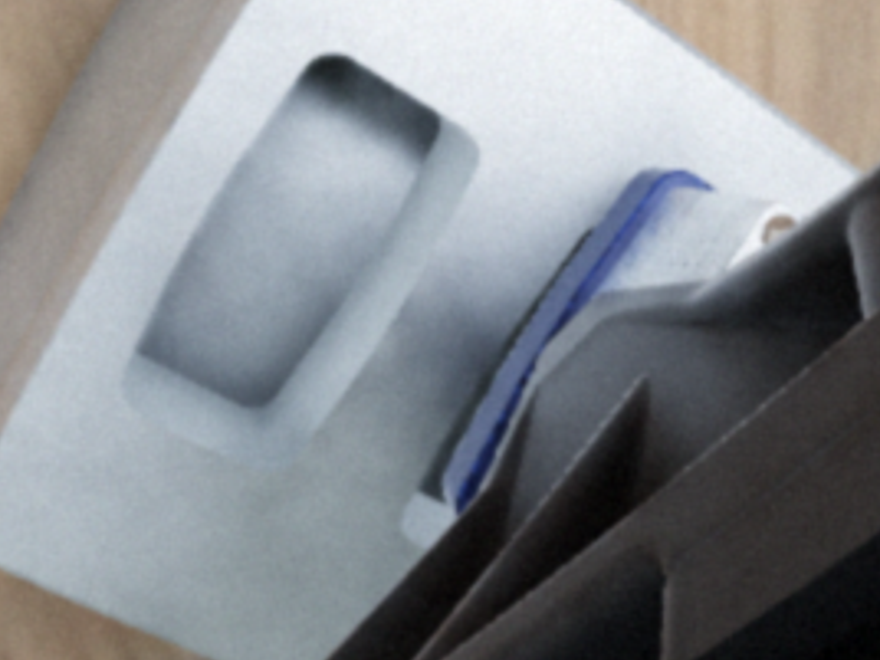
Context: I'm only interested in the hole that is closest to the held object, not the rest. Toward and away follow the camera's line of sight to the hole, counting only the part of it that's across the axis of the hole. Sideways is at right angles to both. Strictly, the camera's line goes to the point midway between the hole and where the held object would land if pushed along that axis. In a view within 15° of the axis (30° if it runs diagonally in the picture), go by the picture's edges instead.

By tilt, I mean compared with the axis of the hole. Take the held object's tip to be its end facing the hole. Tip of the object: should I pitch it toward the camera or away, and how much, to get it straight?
Toward, 10°
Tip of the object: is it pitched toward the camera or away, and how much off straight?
Away, 10°
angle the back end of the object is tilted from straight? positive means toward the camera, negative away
+10°
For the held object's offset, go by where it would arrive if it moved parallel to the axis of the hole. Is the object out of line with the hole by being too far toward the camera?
Yes
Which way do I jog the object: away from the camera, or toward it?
away
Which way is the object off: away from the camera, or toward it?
toward
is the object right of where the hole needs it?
yes
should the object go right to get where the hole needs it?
no
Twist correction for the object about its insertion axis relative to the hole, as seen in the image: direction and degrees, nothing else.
counterclockwise 2°
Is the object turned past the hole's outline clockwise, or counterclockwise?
clockwise
